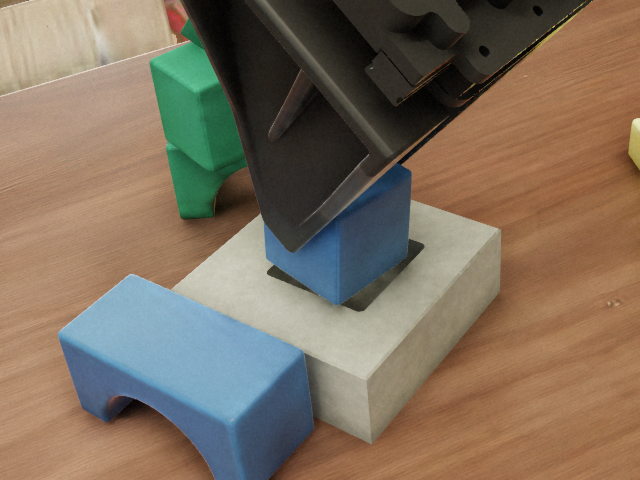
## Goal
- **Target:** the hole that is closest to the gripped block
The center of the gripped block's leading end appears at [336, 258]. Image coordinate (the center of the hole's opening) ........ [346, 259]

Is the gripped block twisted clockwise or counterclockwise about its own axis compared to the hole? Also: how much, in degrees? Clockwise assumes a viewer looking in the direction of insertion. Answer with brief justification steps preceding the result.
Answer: Across its leading end, its midline runs from [300, 235] to [374, 282]
Matched to the hole, that would run from [295, 239] to [379, 278]
So it's rolled about 9° clockwise
=> 9° clockwise
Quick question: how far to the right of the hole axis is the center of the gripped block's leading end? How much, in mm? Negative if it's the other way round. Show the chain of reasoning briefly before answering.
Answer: Leading end at [336, 258], hole at [346, 259]
Gap along the axis ≈ 3.0 mm
Pushed straight in, it lands at [337, 266]
Its miss has a component of 9.6 px left
Scale that way ≈ 3.59 px/mm
Offset = 9.6 / 3.59 = 2.7 mm
=> -2.7
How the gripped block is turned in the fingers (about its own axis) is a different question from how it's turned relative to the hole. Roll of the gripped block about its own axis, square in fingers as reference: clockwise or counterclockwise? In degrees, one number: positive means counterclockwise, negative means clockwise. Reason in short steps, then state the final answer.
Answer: Across its leading end, its midline runs from [300, 235] to [374, 282]
Square in the fingers, that would run from [296, 238] to [378, 279]
So it's rolled about 6° clockwise
=> -6
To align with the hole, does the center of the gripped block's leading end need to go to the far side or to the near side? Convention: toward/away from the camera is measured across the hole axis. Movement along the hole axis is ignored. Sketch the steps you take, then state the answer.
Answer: Leading end at [336, 258], hole at [346, 259]
Gap along the axis ≈ 3.0 mm
Pushed straight in, it lands at [337, 266]
Its miss has a component of 6.5 px to the near side
Scale that way ≈ 2.27 px/mm
Offset = 6.5 / 2.27 = 2.9 mm
=> Far side
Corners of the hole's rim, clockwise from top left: [264, 273], [332, 211], [427, 245], [361, 313]
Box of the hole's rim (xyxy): [264, 211, 427, 313]
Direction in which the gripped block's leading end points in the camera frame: [0.01, 0.77, 0.64]
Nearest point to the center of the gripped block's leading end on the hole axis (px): [345, 250]
